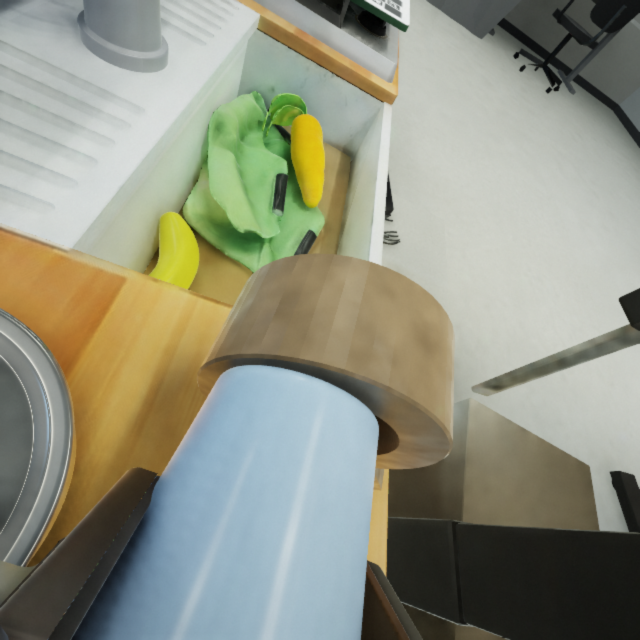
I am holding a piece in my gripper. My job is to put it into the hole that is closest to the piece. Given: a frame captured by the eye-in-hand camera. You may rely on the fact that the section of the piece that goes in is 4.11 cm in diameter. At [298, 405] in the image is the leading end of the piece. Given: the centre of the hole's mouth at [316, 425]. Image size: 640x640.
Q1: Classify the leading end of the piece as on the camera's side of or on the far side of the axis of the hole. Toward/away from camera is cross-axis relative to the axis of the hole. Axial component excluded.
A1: camera's side

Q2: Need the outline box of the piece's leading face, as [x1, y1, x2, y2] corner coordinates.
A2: [220, 361, 379, 437]

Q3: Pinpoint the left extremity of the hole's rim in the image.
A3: [239, 402]

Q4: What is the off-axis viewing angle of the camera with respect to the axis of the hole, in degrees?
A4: 72

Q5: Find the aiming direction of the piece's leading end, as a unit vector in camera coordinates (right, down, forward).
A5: [0.26, -0.78, 0.56]

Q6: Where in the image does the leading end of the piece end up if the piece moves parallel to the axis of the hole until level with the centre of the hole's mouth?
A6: [299, 401]

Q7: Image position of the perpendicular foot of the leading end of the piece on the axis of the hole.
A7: [315, 429]

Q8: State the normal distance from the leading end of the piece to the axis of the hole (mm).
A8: 15
